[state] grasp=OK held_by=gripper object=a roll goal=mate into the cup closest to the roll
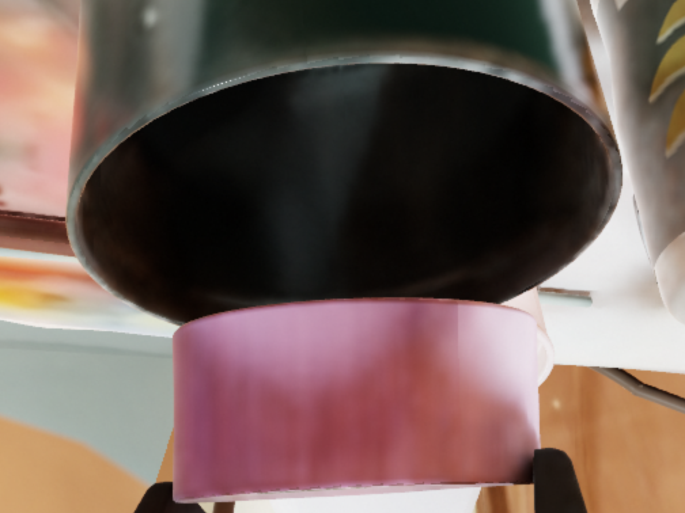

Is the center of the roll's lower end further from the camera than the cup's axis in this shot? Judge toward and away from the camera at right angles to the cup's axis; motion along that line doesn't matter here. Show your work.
Leading end at [352, 332], cup at [346, 234]
Gap along the axis ≈ 11.8 mm
Pushed straight in, it lands at [344, 244]
Its miss has a component of 10.2 px further from the camera
Scale that way ≈ 4.02 px/mm
Offset = 10.2 / 4.02 = 2.5 mm
=> Yes
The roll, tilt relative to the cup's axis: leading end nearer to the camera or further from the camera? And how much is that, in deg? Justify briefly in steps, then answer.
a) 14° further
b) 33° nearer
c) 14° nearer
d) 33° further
If it were straight, the roll would be seen about 66° from end-on
It's seen about 80° from end-on
Its back end leans 80 - 66 = 14° further from the camera, so its leading end points nearer to the camera
=> c
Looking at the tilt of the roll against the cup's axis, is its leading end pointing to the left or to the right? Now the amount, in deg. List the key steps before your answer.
Leading end at [352, 332]
10 mm back along its center line: [356, 417]
If it were straight, that would be at [360, 412]
The difference has a component of 4.7 px to the left
At about 8.68 px/mm, that's 4.7 / 8.68 = 0.5 mm
Its back end leans asin(0.5 / 10) = 3° that way, so its leading end points to the right
=> Right, 3°
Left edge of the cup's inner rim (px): [86, 260]
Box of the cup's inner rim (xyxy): [76, 64, 612, 339]
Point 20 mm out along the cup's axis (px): [362, 389]
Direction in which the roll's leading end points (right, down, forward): [-0.04, -0.99, 0.14]
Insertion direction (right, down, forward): [-0.08, -0.93, 0.37]
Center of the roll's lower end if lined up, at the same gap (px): [355, 323]
